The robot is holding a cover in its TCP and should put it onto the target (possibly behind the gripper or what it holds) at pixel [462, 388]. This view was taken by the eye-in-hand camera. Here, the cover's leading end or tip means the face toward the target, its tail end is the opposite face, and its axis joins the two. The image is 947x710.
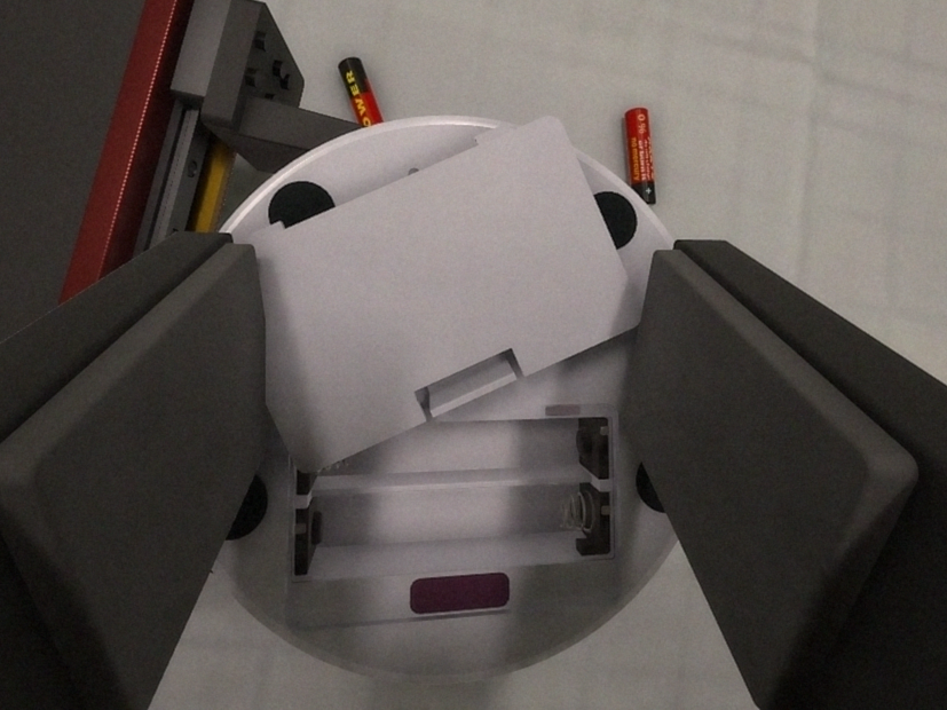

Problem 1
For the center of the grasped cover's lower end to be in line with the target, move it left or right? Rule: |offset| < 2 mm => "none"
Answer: none

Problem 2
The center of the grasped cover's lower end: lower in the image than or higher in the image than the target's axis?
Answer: higher

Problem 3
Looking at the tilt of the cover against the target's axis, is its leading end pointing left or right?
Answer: right

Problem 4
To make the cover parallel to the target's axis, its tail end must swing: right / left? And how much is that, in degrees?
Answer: right, 6°

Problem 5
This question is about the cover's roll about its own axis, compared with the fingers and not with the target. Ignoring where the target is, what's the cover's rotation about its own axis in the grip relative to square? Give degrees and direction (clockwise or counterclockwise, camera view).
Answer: 25° counterclockwise

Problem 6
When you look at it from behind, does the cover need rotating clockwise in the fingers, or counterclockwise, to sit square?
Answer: clockwise

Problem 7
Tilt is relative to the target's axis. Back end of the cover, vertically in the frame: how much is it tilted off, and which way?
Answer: 6°, down
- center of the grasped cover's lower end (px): (464, 366)
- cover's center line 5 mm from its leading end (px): (466, 374)
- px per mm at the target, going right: 6.5
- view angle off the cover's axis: 13°
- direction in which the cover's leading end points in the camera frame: [-0.05, -0.03, 1.00]
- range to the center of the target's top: 8.0 cm

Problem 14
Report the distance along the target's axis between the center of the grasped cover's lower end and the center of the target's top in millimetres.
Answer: Hard to tell from nearly end-on: roughly 0 to 8 mm. A look from the side would help.
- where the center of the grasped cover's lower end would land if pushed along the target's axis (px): (461, 364)
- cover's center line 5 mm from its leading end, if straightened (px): (469, 371)
